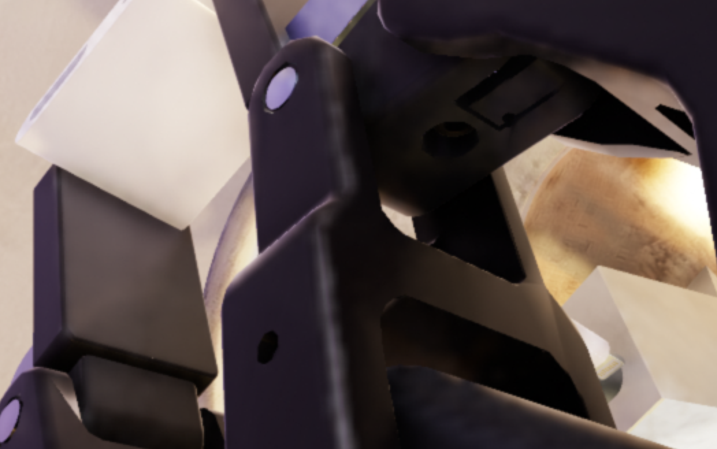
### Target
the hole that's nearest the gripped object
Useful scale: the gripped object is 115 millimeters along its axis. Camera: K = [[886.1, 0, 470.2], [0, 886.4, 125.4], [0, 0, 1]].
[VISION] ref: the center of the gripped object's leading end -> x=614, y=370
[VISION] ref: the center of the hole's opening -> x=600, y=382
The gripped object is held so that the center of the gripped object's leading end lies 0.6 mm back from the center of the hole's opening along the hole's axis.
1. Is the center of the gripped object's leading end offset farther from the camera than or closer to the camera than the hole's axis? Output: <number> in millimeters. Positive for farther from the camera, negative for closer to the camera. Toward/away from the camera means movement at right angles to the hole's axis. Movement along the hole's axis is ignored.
-4.2
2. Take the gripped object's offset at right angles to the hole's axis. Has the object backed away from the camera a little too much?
No
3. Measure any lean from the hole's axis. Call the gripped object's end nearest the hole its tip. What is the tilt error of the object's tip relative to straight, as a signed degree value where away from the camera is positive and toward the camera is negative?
+3°
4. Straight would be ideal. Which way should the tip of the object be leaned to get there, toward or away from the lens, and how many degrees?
Toward the lens, 3°
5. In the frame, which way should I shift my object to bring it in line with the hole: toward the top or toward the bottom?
bottom
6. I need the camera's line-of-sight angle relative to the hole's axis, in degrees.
47
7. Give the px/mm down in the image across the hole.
5.1
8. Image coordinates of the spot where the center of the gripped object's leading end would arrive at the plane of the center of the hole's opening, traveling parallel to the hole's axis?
x=616, y=370
